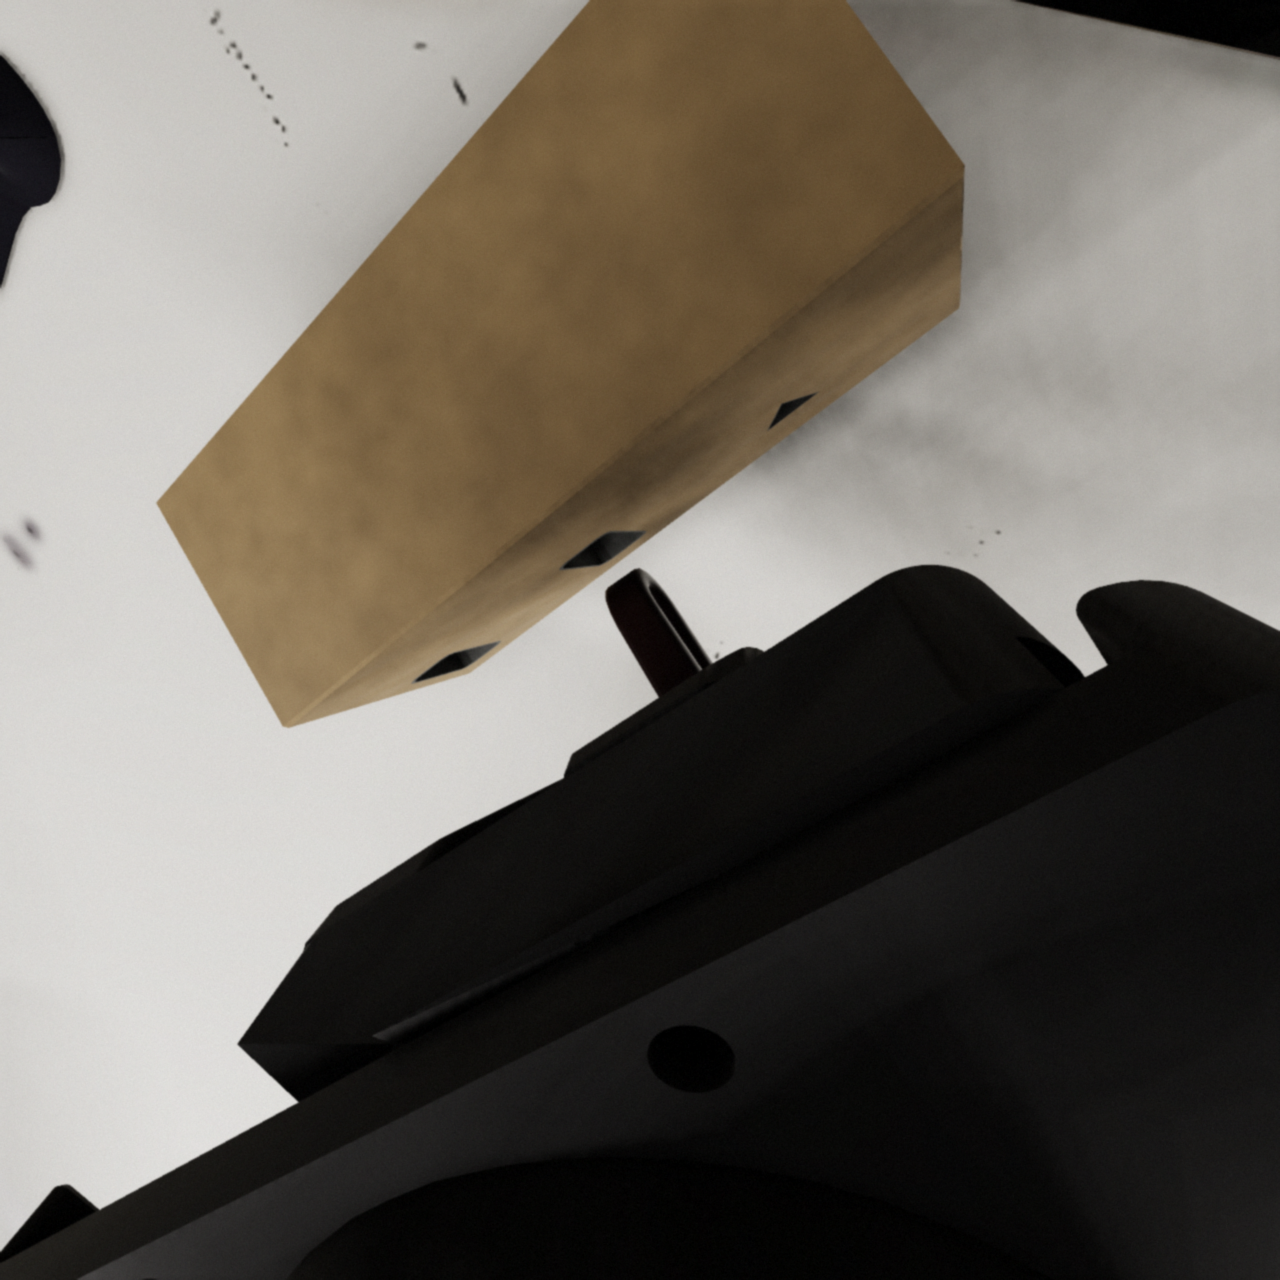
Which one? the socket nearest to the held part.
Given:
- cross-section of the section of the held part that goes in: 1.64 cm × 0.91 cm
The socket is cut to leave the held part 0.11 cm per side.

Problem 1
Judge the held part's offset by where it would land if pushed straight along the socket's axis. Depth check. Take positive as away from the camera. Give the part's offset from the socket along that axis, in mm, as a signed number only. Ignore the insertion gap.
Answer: -2
